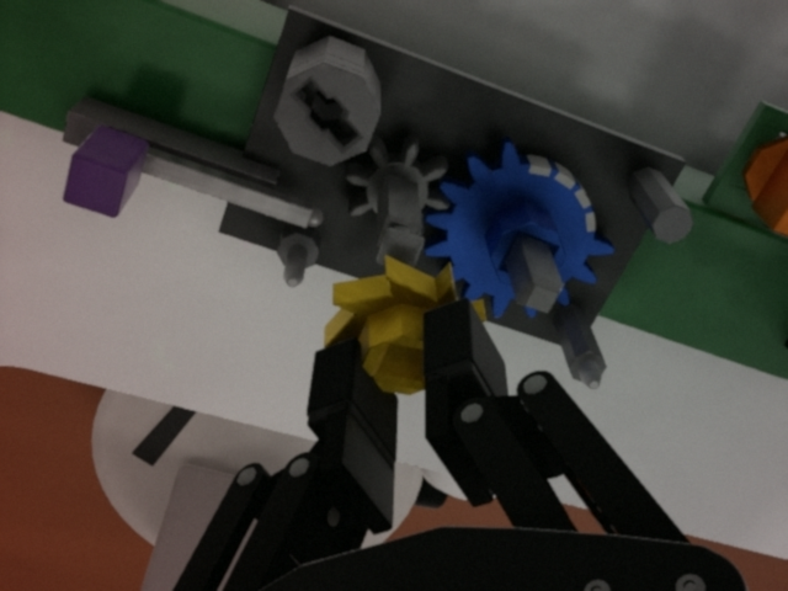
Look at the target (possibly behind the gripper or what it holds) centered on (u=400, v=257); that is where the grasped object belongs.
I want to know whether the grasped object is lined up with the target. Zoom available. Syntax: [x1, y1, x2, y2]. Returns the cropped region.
[230, 200, 480, 450]
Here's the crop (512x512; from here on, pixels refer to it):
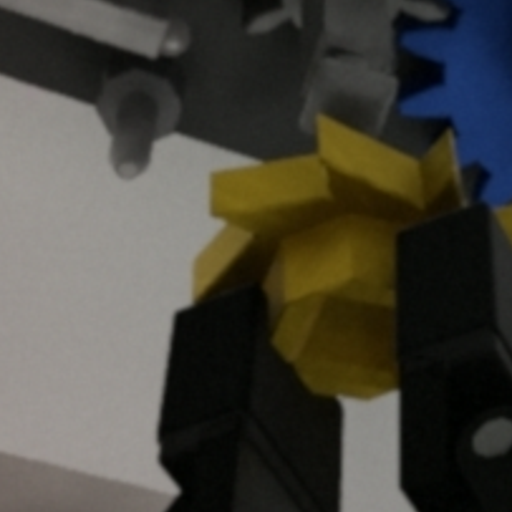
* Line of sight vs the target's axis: 27 degrees
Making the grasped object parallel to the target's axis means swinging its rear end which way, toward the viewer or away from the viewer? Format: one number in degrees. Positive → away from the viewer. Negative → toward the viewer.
-16
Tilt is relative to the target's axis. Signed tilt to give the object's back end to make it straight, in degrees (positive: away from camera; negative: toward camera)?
-16°
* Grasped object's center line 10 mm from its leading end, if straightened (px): x=356, y=287
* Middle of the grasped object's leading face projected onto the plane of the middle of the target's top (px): x=350, y=159
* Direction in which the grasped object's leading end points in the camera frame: [-0.03, -0.71, 0.70]
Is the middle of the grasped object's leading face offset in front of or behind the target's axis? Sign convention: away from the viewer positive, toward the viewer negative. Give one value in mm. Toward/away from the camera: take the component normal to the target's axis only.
+5
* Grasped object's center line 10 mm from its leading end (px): x=358, y=310
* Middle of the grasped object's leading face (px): x=353, y=231
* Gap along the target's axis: 14 mm
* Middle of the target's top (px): x=349, y=118
